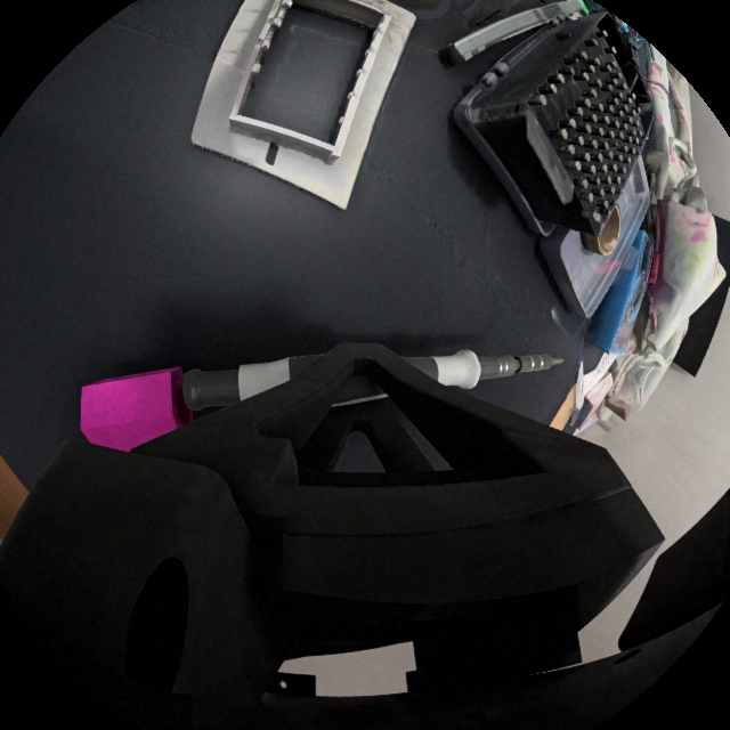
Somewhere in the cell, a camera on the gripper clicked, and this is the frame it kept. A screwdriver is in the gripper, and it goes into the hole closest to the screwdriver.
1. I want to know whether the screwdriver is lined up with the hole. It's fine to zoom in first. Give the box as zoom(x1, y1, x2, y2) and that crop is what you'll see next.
zoom(140, 300, 310, 470)
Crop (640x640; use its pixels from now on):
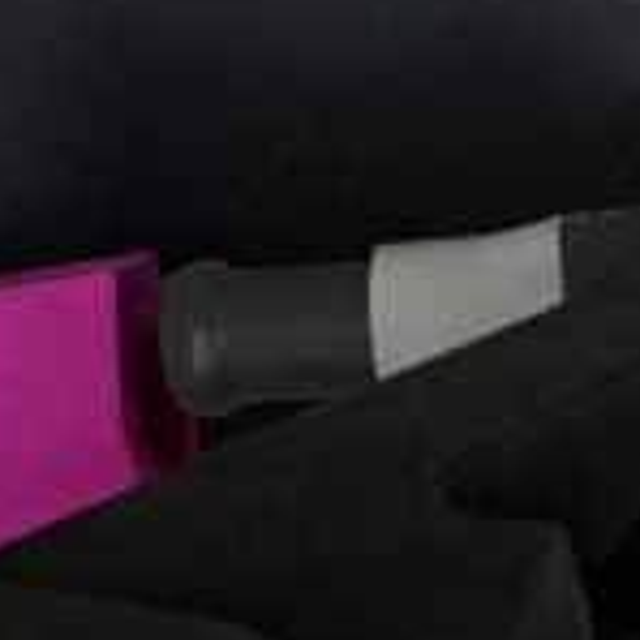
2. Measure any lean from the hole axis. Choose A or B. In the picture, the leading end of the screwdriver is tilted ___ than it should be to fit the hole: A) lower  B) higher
B
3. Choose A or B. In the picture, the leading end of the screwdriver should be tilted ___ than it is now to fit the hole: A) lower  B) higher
A
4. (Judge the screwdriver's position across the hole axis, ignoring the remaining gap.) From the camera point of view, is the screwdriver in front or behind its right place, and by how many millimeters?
In front, 8 mm
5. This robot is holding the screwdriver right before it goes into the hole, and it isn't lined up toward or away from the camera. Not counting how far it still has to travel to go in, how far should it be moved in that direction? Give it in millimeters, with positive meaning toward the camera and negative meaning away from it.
-8 mm
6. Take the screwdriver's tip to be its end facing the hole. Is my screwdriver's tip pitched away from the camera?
Yes.
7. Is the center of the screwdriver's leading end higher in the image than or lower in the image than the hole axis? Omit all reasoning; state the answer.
Higher
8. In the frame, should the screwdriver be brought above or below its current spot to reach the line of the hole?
Below
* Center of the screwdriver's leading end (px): (182, 339)
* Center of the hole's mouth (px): (160, 395)
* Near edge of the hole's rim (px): (135, 401)
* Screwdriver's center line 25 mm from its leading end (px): (458, 321)
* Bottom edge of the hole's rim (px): (177, 486)
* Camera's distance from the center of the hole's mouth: 11.0 cm
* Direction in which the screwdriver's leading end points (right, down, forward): [-0.96, 0.07, -0.26]
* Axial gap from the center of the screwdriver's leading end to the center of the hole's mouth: 5 mm
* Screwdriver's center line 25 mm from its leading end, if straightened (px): (456, 297)
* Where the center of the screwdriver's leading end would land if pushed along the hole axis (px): (130, 347)
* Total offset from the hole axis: 9 mm
